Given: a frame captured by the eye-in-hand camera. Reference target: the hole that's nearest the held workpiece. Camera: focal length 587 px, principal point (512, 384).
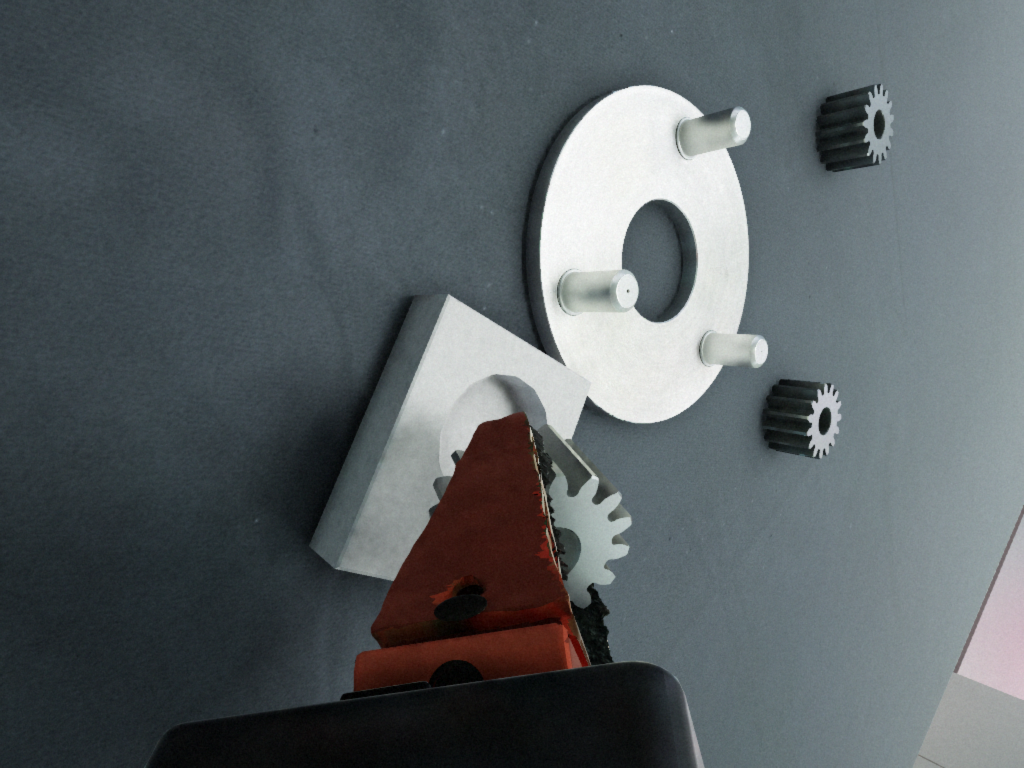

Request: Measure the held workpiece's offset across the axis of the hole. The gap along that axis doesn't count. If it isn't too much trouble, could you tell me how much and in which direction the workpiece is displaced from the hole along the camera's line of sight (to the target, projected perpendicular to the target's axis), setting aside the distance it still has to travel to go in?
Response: 15.3 mm toward the camera

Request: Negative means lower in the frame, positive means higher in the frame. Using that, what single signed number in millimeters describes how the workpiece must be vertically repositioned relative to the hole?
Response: +12.7 mm

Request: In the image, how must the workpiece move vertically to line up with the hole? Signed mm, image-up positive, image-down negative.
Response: +12.7 mm

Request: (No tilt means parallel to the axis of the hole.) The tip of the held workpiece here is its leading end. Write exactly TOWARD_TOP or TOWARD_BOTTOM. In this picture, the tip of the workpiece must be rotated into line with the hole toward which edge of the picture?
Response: TOWARD_BOTTOM

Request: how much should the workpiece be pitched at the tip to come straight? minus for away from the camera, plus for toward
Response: +10°
